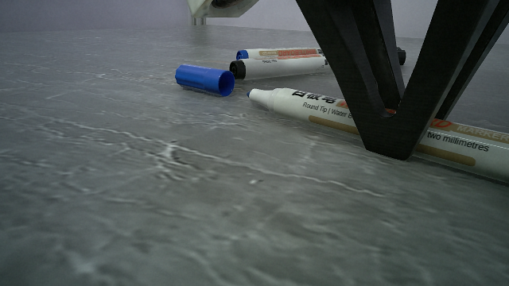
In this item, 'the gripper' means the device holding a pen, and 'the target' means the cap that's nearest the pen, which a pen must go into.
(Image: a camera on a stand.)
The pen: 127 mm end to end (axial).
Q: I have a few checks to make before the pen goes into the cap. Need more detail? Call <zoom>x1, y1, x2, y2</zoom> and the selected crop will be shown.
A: <zoom>200, 30, 310, 140</zoom>
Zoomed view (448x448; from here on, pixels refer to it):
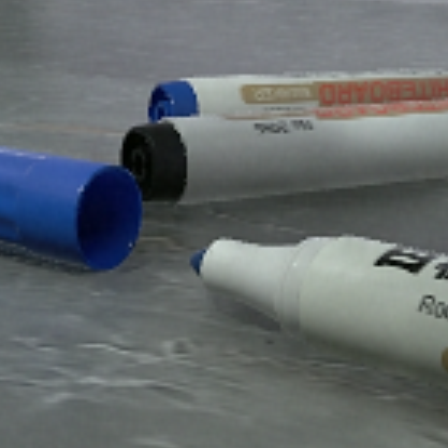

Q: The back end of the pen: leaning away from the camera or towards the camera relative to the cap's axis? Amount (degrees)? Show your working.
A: If it were straight, the pen would be seen about 54° from end-on
It's seen about 46° from end-on
Its back end leans 54 - 46 = 8° towards the camera, so its leading end points away from the camera
=> 8° towards

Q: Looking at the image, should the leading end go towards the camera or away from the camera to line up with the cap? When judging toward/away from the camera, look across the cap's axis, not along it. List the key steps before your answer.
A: Leading end at (192, 259), cap at (109, 218)
Gap along the axis ≈ 17.3 mm
Pushed straight in, it lands at (88, 238)
Its miss has a component of 17.0 px towards the camera
Scale that way ≈ 4.92 px/mm
Offset = 17.0 / 4.92 = 3.5 mm
=> Away

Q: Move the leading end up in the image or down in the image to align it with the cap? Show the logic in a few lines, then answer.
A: Leading end at (192, 259), cap at (109, 218)
Gap along the axis ≈ 17.3 mm
Pushed straight in, it lands at (88, 238)
Its miss has a component of 23.3 px down in the image
Scale that way ≈ 7.69 px/mm
Offset = 23.3 / 7.69 = 3.0 mm
=> Up

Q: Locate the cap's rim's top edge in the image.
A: (117, 171)

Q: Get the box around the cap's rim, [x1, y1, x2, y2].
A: [78, 172, 138, 264]

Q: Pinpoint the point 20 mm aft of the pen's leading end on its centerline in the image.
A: (313, 289)

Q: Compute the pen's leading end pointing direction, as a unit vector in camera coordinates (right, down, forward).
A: [-0.71, -0.27, 0.65]

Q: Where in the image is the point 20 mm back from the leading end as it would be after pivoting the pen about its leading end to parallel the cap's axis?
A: (328, 287)

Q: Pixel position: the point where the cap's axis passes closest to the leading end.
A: (212, 238)
